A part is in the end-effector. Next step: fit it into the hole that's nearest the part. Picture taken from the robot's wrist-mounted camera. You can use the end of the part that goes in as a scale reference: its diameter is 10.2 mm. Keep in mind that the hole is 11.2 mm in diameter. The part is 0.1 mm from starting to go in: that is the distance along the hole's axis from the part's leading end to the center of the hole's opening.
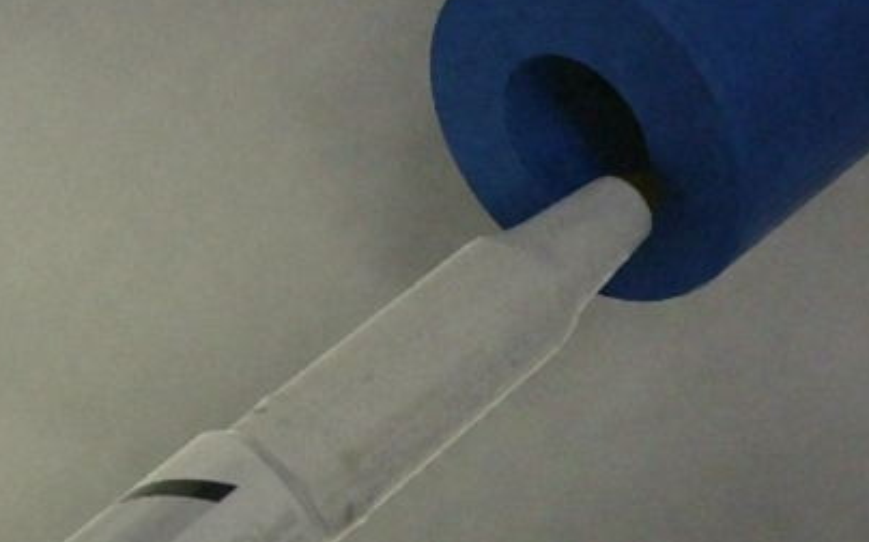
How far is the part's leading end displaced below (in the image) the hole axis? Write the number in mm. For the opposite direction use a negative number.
+5.1

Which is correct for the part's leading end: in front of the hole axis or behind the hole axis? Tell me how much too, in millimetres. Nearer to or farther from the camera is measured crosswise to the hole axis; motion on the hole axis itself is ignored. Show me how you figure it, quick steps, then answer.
Leading end at (651, 183), hole at (573, 137)
Gap along the axis ≈ 0.1 mm
Pushed straight in, it lands at (653, 182)
Its miss has a component of 34.6 px toward the viewer
Scale that way ≈ 10.97 px/mm
Offset = 34.6 / 10.97 = 3.2 mm
Answer: 3.2 mm in front

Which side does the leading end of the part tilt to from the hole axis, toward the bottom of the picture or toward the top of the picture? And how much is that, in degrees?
2 deg up

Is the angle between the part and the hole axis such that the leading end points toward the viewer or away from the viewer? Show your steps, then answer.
If it were straight, the part would be seen about 51° from end-on
It's seen about 56° from end-on
Its tail end leans 56 - 51 = 5° away from the viewer, so its leading end points toward the viewer
Answer: Toward
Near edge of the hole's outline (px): (623, 97)
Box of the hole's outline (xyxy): [503, 54, 649, 216]
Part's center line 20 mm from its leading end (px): (411, 379)
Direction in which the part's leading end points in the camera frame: [0.76, -0.60, 0.23]
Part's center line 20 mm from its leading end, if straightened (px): (419, 362)
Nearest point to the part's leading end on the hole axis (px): (572, 138)
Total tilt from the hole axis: 6 deg
